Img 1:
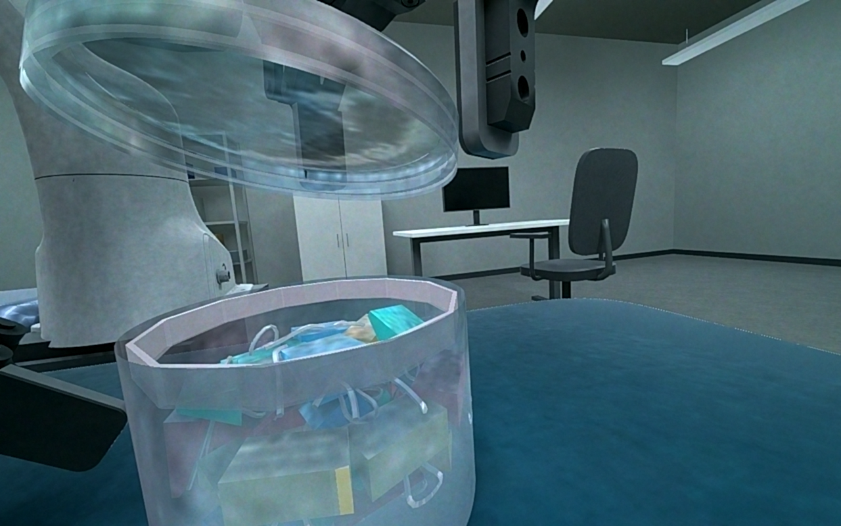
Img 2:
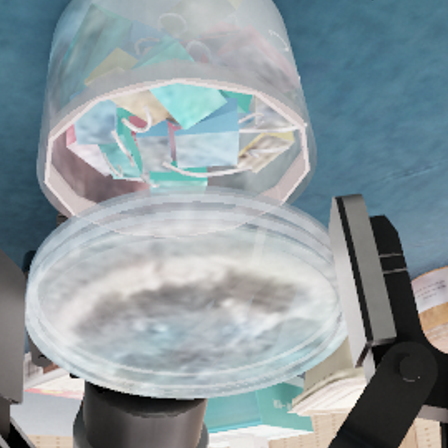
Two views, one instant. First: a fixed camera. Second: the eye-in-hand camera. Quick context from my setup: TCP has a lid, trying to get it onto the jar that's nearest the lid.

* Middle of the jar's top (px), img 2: [177, 174]
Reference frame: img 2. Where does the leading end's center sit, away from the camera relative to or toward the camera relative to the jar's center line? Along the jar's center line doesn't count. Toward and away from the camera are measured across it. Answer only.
Away
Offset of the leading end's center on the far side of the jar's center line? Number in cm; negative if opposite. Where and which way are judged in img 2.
0.4
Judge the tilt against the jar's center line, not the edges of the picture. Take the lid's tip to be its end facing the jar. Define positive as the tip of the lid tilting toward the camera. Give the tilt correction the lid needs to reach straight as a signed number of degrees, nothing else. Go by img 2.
12
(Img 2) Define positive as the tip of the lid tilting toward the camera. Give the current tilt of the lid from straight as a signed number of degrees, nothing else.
-12
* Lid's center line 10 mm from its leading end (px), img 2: [190, 327]
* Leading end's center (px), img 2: [189, 300]
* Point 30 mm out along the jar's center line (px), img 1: [305, 212]
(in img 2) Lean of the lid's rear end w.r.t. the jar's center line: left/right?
Left
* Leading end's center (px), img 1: [287, 161]
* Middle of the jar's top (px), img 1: [316, 305]
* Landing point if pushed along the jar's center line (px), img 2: [181, 181]
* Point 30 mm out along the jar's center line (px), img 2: [182, 251]
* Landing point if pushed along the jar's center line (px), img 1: [304, 308]
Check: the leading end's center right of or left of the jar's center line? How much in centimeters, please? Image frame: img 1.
Left, 0.4 cm
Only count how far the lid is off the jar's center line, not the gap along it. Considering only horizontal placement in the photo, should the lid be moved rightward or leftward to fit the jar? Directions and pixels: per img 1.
It should be moved rightward.
